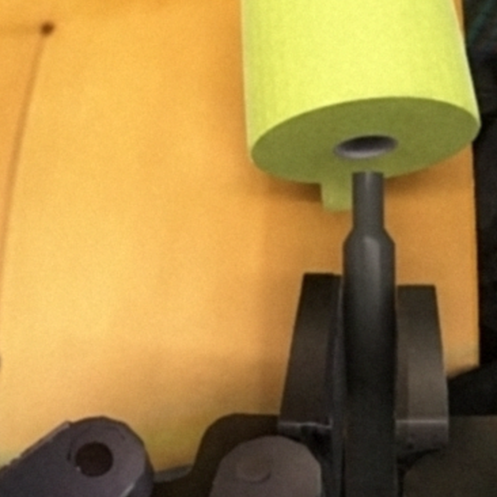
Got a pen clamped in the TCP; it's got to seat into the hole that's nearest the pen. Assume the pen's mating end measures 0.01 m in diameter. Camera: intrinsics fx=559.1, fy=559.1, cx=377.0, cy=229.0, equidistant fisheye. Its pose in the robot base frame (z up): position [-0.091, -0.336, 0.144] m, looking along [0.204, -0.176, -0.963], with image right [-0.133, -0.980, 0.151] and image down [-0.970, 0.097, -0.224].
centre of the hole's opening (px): (365, 147)
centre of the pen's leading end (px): (367, 173)
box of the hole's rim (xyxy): [335, 135, 395, 158]
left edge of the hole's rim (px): (335, 151)
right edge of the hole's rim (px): (395, 143)
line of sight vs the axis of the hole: 70°
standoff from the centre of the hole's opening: 5.3 mm
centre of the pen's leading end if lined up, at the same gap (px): (369, 174)
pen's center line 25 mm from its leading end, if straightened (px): (386, 308)
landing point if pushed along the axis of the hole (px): (364, 146)
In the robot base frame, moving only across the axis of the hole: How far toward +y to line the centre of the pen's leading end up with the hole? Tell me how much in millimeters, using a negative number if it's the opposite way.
-0.4
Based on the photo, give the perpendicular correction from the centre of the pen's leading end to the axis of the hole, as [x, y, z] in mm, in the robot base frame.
[0.0, -0.4, -0.6]
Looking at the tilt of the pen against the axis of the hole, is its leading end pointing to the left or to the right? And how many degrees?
7° right
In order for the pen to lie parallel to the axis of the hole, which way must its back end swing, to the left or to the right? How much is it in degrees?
7° right
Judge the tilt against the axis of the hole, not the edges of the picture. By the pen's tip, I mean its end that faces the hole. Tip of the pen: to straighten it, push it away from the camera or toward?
Away
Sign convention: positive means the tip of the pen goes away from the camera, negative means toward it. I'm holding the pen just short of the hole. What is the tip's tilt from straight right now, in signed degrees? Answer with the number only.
-11
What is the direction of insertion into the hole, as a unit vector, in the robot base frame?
[1.00, 0.00, 0.00]
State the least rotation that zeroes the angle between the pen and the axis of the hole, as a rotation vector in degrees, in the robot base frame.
[0, 12, 5]
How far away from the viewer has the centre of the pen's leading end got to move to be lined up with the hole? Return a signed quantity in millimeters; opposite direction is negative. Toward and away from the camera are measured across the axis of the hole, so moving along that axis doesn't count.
0.6
